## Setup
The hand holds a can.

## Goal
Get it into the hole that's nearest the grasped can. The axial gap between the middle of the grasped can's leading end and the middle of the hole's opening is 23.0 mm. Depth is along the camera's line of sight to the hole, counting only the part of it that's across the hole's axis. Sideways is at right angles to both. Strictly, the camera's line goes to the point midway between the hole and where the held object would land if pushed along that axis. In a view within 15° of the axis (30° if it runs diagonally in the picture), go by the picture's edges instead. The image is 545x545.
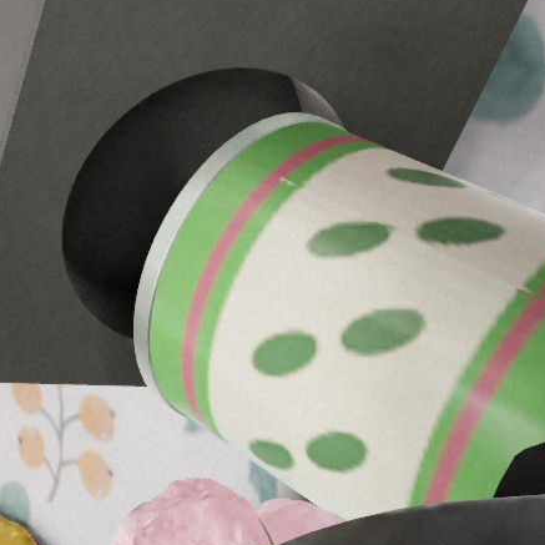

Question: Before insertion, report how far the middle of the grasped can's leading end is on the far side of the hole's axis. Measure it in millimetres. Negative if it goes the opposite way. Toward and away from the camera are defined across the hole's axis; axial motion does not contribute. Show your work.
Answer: Leading end at (256, 269), hole at (216, 218)
Gap along the axis ≈ 23.0 mm
Pushed straight in, it lands at (212, 213)
Its miss has a component of 6.2 px toward the camera
Scale that way ≈ 3.53 px/mm
Offset = 6.2 / 3.53 = 1.8 mm
Answer: -1.8
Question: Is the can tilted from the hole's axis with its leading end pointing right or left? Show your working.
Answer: Leading end at (256, 269)
50 mm back along its center line: (460, 380)
If it were straight, that would be at (381, 427)
The difference has a component of 93.3 px right
At about 5.76 px/mm, that's 93.3 / 5.76 = 16.2 mm
Its back end leans asin(16.2 / 50) = 19° that way, so its leading end points left
Answer: Left
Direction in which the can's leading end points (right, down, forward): [-0.74, -0.42, 0.52]
